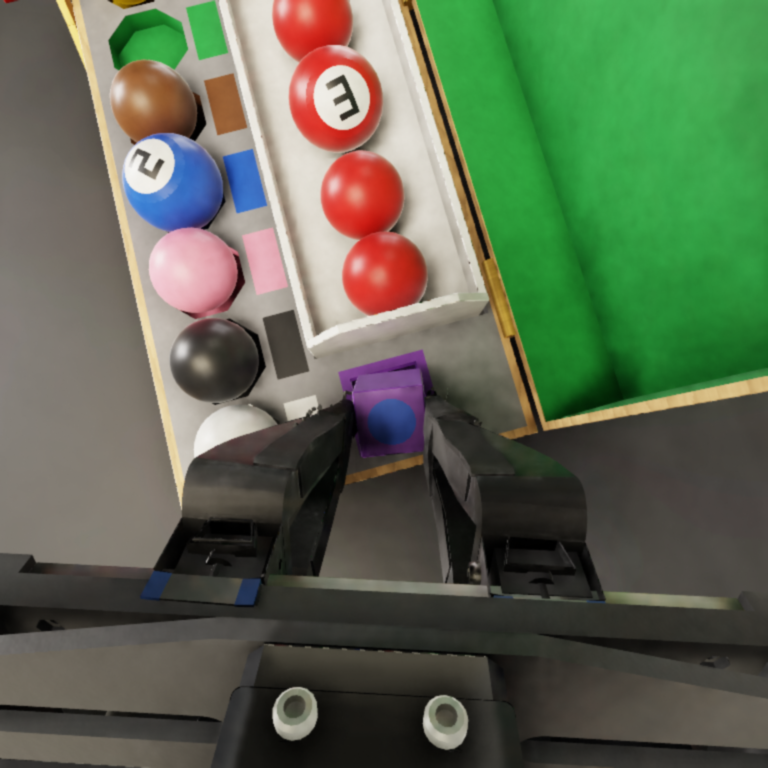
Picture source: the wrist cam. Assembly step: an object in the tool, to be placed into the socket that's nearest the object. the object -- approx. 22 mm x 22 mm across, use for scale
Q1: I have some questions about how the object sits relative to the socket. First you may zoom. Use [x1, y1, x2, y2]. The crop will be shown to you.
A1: [320, 350, 480, 510]
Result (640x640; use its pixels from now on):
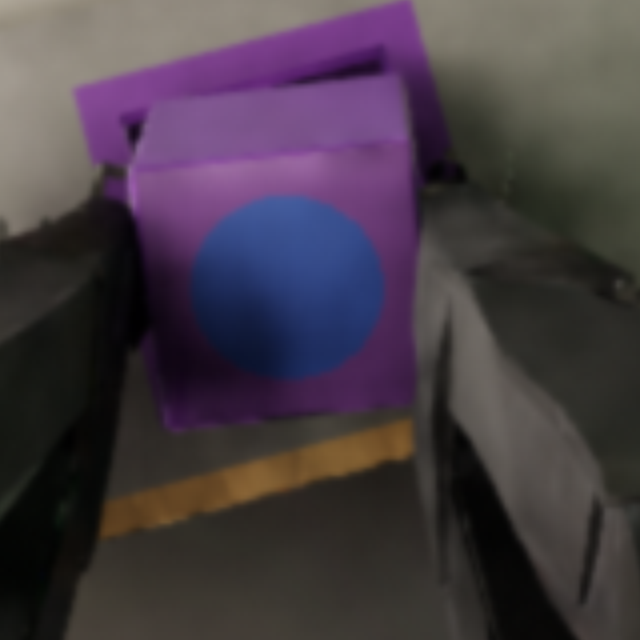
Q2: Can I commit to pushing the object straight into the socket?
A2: Not yet. Tilt the object's upper end 21.8° up in the image, pivoting on its bottom. Turn it 7.3° counterclockwise, as seen from its upper end. Then slide it straight in.
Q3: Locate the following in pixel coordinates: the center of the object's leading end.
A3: (291, 206)
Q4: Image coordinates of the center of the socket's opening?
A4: (287, 212)
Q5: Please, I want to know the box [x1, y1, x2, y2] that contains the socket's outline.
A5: [118, 46, 458, 381]
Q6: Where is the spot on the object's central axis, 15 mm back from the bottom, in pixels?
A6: (288, 260)
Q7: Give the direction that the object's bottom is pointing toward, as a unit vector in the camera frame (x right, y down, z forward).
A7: [0.03, -0.25, 0.97]
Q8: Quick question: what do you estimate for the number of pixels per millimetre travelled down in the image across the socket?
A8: 11.0
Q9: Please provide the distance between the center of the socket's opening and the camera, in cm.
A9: 18.6 cm
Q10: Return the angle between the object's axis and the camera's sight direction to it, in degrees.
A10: 16.8
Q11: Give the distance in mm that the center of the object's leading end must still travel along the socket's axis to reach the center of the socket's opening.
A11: Can't tell exactly when looking along the axis: roughly 0 to 19 mm. A look from the side would help.
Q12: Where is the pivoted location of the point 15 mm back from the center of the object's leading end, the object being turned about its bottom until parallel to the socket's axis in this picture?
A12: (293, 190)
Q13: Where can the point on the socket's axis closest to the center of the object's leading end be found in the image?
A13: (287, 206)
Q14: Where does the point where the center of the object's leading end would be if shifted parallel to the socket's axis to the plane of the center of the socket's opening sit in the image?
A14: (291, 212)
